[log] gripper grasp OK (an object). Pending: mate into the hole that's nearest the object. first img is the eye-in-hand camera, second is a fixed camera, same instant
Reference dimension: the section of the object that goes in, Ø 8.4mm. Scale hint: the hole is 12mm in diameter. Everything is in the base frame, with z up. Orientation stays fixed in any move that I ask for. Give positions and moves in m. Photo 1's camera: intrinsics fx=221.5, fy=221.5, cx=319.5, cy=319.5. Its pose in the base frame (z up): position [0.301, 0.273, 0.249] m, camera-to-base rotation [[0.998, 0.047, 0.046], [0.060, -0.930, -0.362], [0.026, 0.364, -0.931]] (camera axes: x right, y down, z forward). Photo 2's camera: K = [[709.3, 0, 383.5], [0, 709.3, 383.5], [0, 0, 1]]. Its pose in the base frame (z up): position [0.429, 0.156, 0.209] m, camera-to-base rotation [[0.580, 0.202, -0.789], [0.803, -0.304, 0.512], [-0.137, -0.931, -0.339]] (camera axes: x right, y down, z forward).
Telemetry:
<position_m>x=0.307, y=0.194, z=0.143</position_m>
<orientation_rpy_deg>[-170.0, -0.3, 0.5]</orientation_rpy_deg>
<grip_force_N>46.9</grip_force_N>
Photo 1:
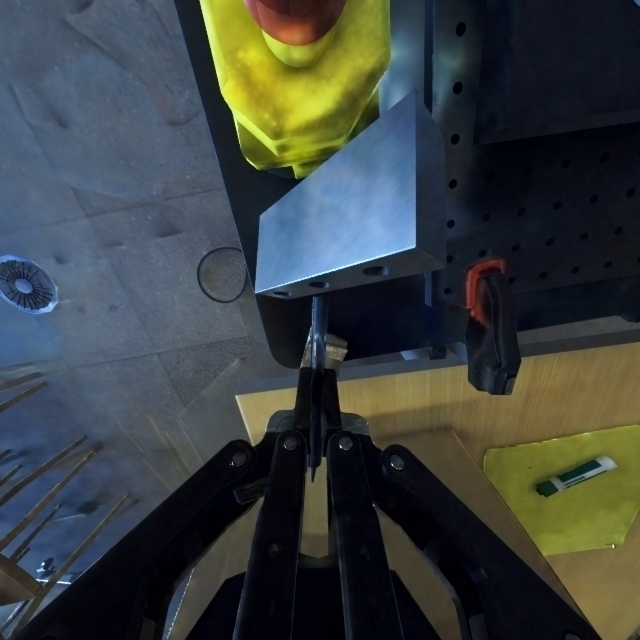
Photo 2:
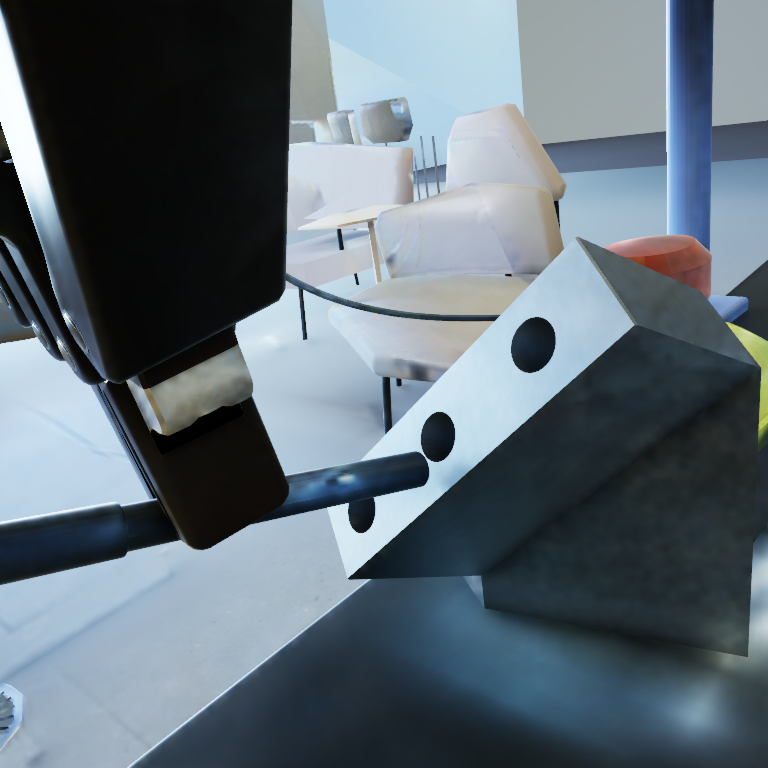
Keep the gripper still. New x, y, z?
x=0.307, y=0.194, z=0.143
